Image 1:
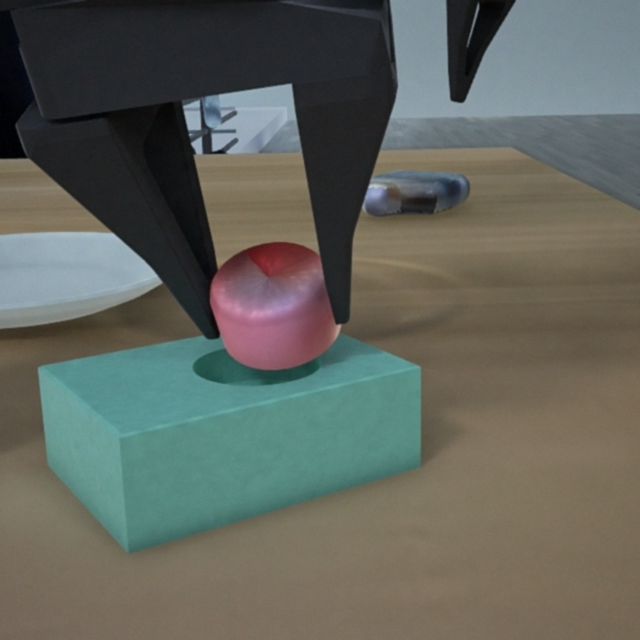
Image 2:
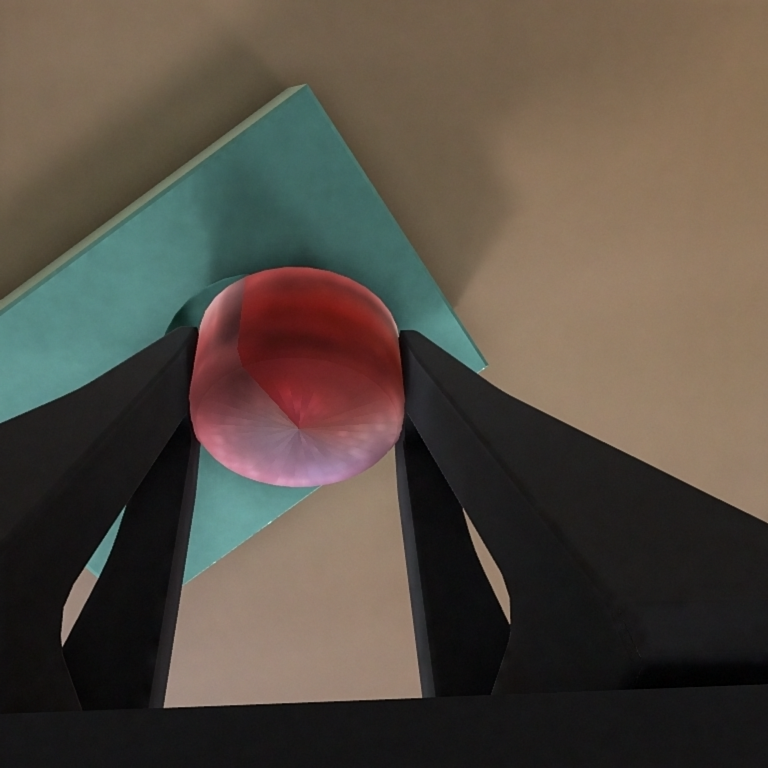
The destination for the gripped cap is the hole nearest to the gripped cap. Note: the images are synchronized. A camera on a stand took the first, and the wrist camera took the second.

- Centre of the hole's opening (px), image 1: [257, 363]
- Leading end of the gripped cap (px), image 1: [281, 326]
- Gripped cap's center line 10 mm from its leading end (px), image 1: [274, 298]
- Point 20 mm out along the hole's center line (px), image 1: [254, 289]
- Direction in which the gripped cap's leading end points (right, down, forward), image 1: [0.17, 0.74, 0.66]
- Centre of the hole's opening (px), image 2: [260, 370]
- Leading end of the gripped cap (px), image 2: [300, 347]
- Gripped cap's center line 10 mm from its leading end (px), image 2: [300, 392]
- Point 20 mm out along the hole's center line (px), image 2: [270, 415]
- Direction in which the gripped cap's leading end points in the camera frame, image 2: [-0.07, -0.73, 0.68]
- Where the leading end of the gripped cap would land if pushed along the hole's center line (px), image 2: [295, 332]
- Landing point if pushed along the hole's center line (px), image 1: [282, 356]
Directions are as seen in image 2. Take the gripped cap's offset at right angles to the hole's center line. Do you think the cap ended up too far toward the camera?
Yes
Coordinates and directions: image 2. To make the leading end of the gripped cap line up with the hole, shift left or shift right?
Left
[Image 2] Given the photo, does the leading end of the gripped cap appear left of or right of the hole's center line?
Right
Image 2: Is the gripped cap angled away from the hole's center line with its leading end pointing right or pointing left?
Right
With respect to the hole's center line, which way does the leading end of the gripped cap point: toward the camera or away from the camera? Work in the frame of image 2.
Toward
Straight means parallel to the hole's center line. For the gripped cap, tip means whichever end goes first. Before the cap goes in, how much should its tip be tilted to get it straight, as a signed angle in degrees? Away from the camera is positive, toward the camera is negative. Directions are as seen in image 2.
+24°
